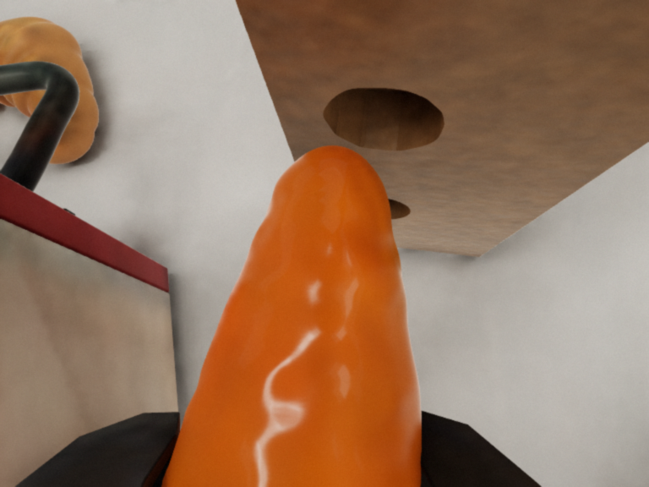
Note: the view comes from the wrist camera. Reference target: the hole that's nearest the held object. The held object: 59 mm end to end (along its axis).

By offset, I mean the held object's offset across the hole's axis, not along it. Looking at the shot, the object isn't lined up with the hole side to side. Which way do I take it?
Right
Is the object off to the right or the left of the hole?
It's off to the left.
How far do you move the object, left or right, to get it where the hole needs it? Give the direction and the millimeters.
6 mm right
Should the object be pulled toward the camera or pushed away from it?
pushed
